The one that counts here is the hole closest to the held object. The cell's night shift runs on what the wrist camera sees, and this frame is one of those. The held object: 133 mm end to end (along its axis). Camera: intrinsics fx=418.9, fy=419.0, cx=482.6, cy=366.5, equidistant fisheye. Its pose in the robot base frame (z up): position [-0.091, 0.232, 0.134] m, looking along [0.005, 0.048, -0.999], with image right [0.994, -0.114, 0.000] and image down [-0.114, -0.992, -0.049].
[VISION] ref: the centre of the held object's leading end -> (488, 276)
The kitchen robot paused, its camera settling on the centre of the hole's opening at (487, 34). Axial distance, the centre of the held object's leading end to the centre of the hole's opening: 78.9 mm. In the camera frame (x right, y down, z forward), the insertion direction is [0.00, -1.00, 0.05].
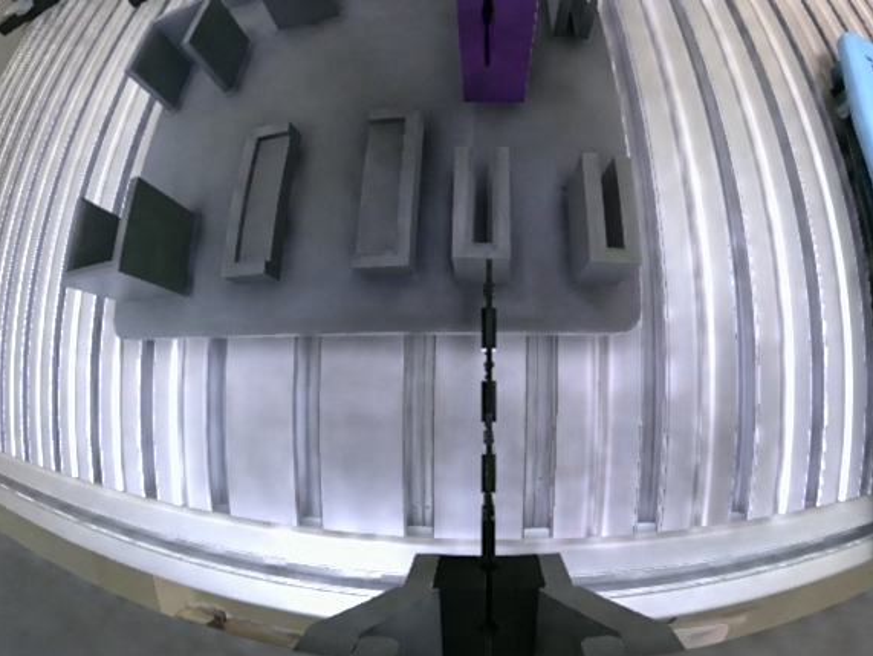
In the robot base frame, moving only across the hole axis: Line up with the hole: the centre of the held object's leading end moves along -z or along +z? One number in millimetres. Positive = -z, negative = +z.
2.7
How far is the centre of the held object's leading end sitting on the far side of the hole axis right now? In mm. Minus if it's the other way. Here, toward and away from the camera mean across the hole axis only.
-2.7
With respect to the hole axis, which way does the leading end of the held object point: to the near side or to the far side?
near side
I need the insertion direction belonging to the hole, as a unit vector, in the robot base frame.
[0.11, 0.99, 0.00]
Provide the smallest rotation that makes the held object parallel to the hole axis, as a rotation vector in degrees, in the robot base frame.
[-2, 0, 0]
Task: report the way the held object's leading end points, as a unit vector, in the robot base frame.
[0.11, 0.99, 0.03]
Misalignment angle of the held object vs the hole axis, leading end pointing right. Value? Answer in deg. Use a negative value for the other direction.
0
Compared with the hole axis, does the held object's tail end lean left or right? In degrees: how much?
0°
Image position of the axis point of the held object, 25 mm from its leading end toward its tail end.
(489, 390)
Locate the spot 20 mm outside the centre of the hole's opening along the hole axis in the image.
(487, 79)
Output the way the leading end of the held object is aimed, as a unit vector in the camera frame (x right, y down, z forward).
[-0.01, -1.00, 0.02]
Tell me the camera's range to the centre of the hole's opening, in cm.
13.8 cm
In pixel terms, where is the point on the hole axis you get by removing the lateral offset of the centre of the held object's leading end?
(489, 279)
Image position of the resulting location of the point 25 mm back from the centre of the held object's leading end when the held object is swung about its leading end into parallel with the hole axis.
(488, 390)
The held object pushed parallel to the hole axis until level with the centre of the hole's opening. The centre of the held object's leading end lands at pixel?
(487, 28)
